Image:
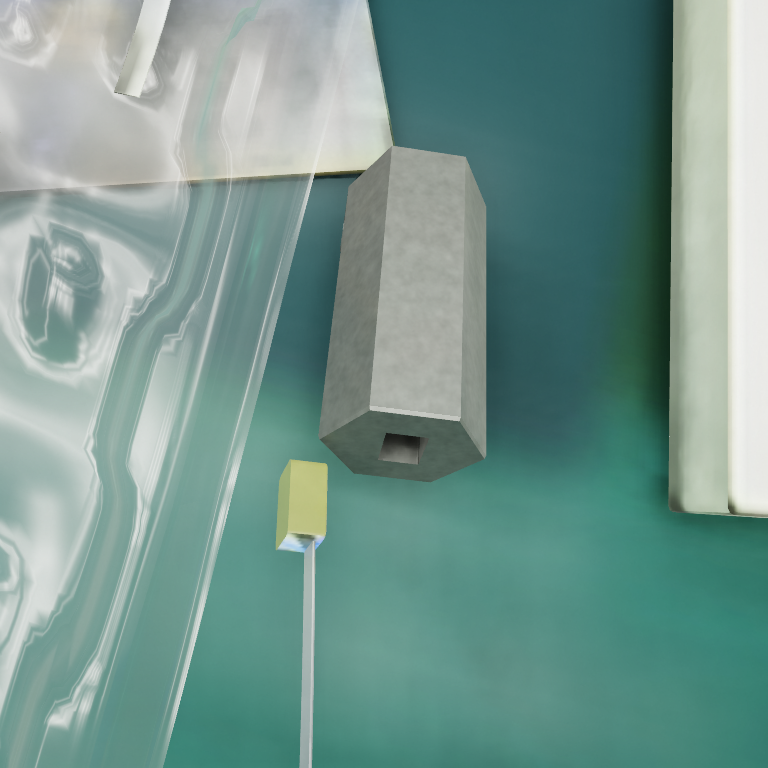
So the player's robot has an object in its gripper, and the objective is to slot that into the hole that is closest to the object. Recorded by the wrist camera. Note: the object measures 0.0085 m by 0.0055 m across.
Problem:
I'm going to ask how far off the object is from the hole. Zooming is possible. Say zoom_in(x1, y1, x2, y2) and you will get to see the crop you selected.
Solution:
zoom_in(90, 360, 450, 720)
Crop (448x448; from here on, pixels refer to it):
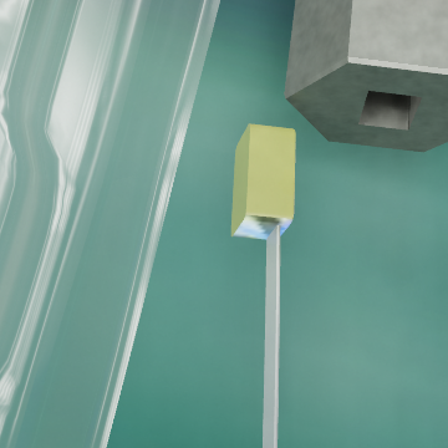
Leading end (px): [265, 137]
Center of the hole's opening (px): [389, 111]
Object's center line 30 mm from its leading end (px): [255, 400]
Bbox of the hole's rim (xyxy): [358, 90, 422, 130]
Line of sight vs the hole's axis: 64 degrees
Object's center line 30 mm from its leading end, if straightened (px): [231, 398]
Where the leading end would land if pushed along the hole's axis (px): [268, 112]
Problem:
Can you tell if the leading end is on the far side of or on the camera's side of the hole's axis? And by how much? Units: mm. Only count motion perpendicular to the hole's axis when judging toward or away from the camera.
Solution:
Far side, 3 mm
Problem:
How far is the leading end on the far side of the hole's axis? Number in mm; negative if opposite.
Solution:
3
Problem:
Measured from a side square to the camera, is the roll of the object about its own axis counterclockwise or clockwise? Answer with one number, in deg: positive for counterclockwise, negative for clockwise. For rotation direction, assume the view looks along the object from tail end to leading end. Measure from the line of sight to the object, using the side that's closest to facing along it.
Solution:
-12
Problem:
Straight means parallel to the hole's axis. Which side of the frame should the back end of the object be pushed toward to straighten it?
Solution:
Left
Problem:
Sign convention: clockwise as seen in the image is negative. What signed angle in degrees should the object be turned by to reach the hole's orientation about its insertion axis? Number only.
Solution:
11
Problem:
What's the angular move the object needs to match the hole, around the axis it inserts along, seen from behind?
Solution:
11 degrees counterclockwise
